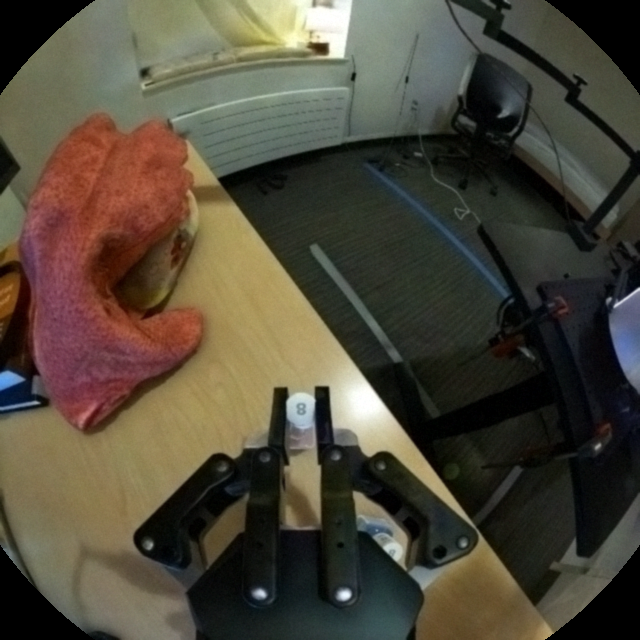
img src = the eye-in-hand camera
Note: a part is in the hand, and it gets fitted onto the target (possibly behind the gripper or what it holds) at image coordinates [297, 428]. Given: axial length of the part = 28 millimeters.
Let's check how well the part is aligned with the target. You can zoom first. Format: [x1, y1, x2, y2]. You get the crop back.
[260, 370, 360, 470]
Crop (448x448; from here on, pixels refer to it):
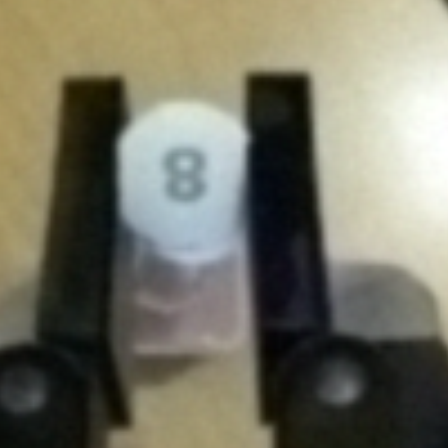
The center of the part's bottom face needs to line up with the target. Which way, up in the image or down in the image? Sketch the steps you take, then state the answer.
Lower end at (193,197), target at (167,262)
Gap along the axis ≈ 24.1 mm
Pushed straight on, it lands at (189,218)
Its miss has a component of 45.1 px up in the image
Scale that way ≈ 6.42 px/mm
Offset = 45.1 / 6.42 = 7.0 mm
Answer: down
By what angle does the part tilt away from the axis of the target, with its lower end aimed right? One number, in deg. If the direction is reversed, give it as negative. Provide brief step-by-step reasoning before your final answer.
Lower end at (193,197)
20 mm back along its center line: (187,182)
If it were straight, that would be at (198,175)
The difference has a component of 10.8 px left
At about 8.55 px/mm, that's 10.8 / 8.55 = 1.3 mm
Its top leans asin(1.3 / 20) = 4° that way, so its lower end points right
Answer: 4
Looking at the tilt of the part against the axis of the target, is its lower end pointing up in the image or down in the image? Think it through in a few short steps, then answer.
Lower end at (193,197)
20 mm back along its center line: (187,182)
If it were straight, that would be at (198,175)
The difference has a component of 6.6 px down in the image
At about 8.3 px/mm, that's 6.6 / 8.3 = 0.8 mm
Its top leans asin(0.8 / 20) = 2° that way, so its lower end points up in the image
Answer: up
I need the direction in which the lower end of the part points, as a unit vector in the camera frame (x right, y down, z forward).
[-0.02, 0.43, 0.90]
